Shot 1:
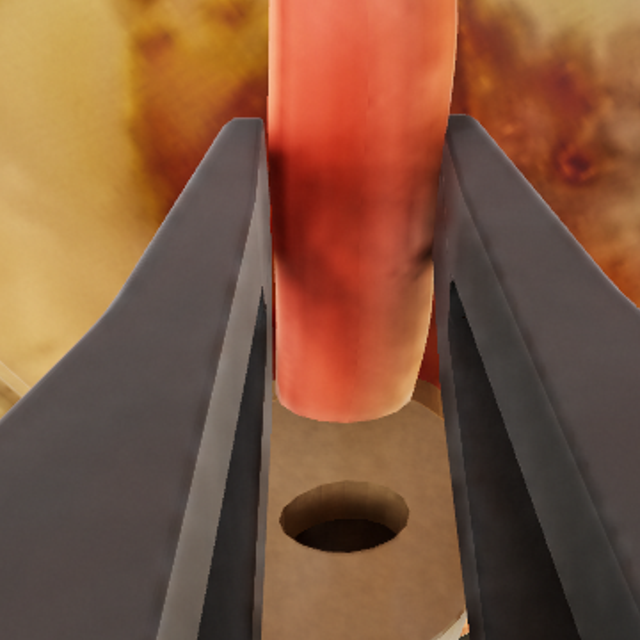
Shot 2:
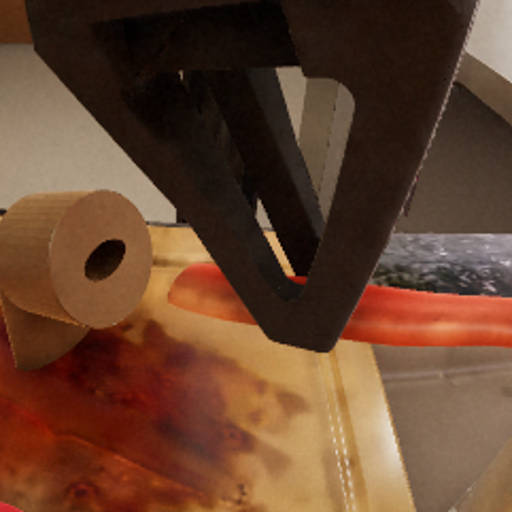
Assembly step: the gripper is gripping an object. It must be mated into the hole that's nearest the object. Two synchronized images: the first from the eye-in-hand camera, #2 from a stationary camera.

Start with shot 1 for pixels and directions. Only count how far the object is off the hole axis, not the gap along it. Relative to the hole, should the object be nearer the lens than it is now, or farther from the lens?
Nearer

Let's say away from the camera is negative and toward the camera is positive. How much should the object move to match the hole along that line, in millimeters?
+5 mm

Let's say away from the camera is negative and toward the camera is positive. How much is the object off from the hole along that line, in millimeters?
-5 mm

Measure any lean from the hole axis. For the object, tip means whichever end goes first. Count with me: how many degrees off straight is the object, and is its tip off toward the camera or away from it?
4.4 degrees, toward the camera.
